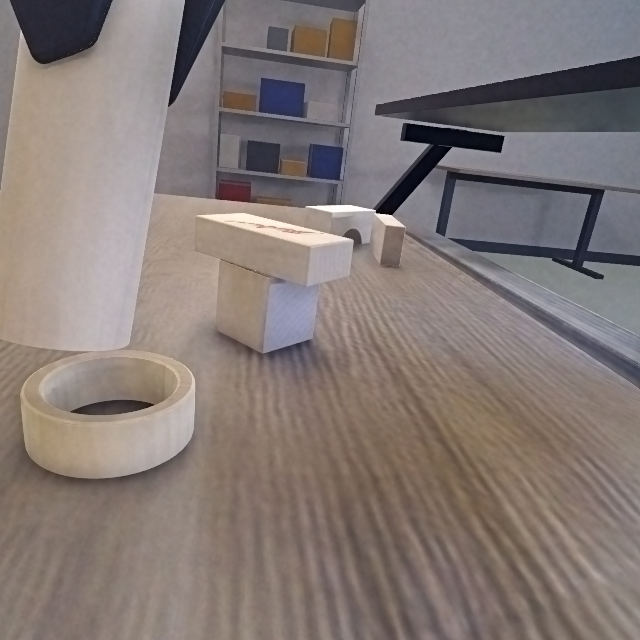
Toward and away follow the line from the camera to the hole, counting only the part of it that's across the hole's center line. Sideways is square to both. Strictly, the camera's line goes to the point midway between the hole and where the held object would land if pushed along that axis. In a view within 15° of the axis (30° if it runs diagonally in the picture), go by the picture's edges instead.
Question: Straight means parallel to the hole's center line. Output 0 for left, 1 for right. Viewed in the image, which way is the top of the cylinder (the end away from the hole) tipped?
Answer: 1

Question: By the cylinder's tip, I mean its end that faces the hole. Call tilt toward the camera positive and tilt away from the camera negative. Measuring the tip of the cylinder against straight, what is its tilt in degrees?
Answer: +10°

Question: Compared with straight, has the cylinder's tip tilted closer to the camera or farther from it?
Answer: Closer to the camera.

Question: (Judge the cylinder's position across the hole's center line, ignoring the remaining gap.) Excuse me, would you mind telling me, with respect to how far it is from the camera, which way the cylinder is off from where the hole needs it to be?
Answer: Too near the camera

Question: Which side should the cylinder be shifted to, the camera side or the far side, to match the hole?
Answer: The far side, 7 mm.

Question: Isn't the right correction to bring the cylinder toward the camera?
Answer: No

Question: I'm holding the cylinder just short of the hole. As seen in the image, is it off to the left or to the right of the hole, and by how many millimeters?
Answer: To the left, 11 mm

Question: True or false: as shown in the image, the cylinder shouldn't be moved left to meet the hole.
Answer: True

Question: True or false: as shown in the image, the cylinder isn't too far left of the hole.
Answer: False
